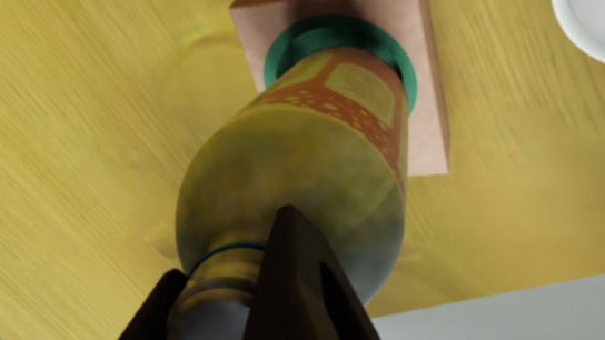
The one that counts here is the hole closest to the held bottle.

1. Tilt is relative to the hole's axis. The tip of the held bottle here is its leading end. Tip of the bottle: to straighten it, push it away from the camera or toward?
Toward
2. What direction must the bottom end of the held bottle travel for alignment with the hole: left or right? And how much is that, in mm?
Left, 6.0 mm
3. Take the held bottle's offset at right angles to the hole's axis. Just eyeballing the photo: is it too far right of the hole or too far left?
It's too far right.
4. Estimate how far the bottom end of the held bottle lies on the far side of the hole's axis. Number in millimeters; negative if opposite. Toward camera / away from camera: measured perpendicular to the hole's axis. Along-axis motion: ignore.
0.1
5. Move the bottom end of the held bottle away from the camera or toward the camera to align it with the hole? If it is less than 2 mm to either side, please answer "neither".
neither
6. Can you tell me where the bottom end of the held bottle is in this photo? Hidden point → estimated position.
x=343, y=110
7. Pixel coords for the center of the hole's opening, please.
x=339, y=85
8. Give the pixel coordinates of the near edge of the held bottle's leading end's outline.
x=364, y=49
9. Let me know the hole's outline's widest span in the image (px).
130 px
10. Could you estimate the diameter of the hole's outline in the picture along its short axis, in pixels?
108 px
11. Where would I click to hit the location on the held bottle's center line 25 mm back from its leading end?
x=337, y=122
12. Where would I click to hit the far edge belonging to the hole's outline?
x=323, y=133
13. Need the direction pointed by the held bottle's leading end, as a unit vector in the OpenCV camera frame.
[0.10, -0.22, 0.97]
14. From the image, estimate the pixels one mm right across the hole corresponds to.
1.9
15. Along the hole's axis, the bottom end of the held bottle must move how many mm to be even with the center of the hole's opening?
19.9 mm
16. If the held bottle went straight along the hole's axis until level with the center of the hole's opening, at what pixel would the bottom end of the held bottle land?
x=349, y=88
